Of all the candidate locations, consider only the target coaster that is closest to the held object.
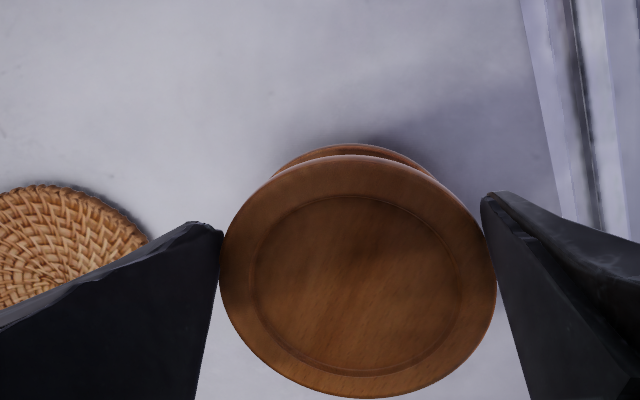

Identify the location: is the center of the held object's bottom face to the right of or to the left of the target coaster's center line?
Right
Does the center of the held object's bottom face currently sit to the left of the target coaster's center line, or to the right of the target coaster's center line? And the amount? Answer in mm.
Right, 2.6 mm
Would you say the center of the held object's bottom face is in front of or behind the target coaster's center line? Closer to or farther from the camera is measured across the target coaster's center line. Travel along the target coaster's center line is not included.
In front
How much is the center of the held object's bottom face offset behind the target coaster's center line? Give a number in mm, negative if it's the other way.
-7.3
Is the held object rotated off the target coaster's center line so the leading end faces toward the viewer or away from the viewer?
Toward
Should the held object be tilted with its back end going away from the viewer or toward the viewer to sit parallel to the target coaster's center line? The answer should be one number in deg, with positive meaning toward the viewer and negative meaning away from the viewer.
2
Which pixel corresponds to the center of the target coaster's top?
x=350, y=255
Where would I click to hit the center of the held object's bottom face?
x=353, y=281
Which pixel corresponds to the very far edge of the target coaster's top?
x=337, y=346
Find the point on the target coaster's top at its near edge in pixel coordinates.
x=366, y=147
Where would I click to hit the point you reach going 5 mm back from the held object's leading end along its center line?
x=352, y=289
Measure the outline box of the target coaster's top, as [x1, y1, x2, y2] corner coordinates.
[243, 148, 463, 346]
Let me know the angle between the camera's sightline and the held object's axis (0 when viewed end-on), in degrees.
33°
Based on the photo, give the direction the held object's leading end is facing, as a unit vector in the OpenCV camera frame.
[0.13, -0.39, 0.91]
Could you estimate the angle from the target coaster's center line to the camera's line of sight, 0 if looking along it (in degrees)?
28°
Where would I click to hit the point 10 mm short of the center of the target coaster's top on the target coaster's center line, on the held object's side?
x=348, y=267
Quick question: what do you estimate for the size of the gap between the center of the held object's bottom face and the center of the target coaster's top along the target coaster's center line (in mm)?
32.0 mm
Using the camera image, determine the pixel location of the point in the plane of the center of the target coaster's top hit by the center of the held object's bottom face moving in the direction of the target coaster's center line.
x=359, y=240
